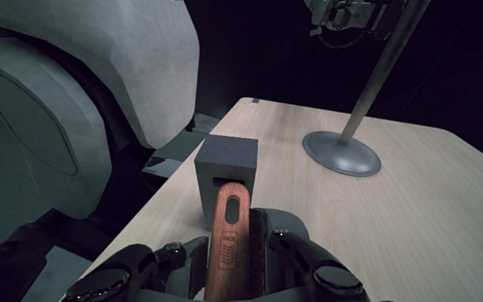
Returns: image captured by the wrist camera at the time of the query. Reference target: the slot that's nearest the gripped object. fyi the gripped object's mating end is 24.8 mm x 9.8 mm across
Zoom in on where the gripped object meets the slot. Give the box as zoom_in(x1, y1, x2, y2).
zoom_in(130, 122, 310, 302)
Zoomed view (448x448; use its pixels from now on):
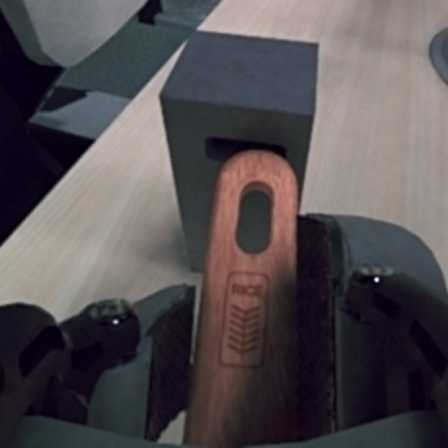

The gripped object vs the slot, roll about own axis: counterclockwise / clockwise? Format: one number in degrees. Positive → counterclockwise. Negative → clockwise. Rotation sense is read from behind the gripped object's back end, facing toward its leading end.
-2

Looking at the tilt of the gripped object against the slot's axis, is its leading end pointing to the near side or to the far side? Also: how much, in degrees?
Near side, 17 degrees

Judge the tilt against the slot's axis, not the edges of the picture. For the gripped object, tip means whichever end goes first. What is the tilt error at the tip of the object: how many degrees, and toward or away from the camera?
17° toward the camera

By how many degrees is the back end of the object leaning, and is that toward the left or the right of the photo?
7°, toward the right.

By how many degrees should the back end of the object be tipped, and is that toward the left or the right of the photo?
7°, toward the left.

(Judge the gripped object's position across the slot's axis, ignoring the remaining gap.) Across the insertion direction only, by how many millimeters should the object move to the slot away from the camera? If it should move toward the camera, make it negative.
+3.5 mm

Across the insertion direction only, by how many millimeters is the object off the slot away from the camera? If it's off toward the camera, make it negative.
-3.5 mm

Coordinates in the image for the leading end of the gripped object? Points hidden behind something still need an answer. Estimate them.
(259, 153)

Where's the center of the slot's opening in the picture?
(245, 153)

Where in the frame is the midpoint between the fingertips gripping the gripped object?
(245, 314)

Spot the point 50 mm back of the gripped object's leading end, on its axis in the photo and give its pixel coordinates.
(245, 341)

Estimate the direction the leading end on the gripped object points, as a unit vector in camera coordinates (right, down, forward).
[0.04, -0.83, 0.56]

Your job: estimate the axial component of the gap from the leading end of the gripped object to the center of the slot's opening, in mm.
1.9 mm

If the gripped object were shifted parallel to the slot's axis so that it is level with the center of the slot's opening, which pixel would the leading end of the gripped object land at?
(260, 149)

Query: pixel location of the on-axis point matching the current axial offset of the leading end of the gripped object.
(244, 157)
